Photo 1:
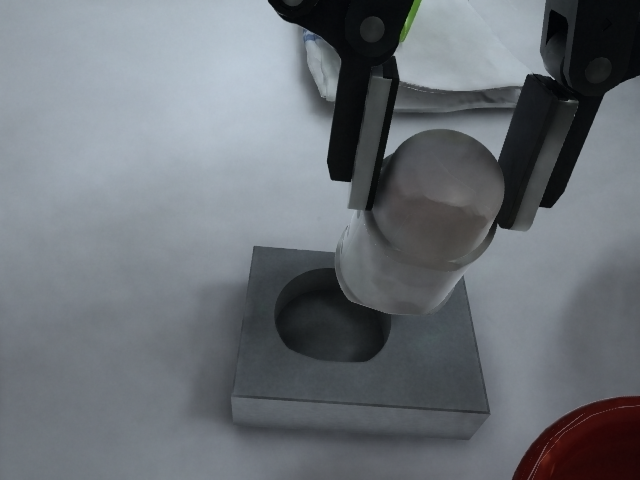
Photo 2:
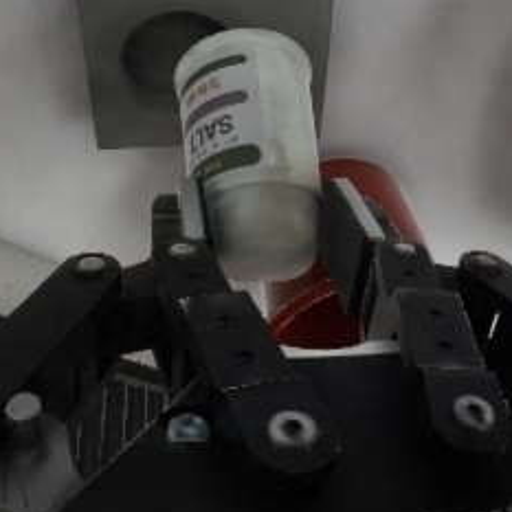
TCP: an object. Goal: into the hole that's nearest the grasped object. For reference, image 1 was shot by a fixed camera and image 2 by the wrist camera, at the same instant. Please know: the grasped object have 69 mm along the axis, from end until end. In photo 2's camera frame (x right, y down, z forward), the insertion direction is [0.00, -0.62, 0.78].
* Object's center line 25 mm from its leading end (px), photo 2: (251, 137)

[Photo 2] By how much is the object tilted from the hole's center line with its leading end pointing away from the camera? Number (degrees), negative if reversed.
-20

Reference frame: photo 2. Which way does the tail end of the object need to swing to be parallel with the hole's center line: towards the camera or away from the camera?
Towards
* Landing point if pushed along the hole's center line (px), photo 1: (383, 299)
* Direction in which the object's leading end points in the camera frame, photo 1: [-0.08, 0.36, 0.93]
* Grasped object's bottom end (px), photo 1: (394, 264)
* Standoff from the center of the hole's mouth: 2.26 cm
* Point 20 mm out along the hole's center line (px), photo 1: (339, 283)
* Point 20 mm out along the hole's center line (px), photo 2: (181, 96)
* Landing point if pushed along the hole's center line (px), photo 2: (234, 44)
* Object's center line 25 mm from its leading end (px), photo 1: (411, 240)
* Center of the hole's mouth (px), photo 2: (179, 68)
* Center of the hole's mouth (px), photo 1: (333, 314)
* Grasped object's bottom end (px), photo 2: (242, 74)

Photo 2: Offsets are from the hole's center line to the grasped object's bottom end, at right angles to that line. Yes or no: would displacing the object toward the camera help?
No

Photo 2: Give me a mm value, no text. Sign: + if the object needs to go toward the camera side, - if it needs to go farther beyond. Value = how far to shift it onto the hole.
-6.3
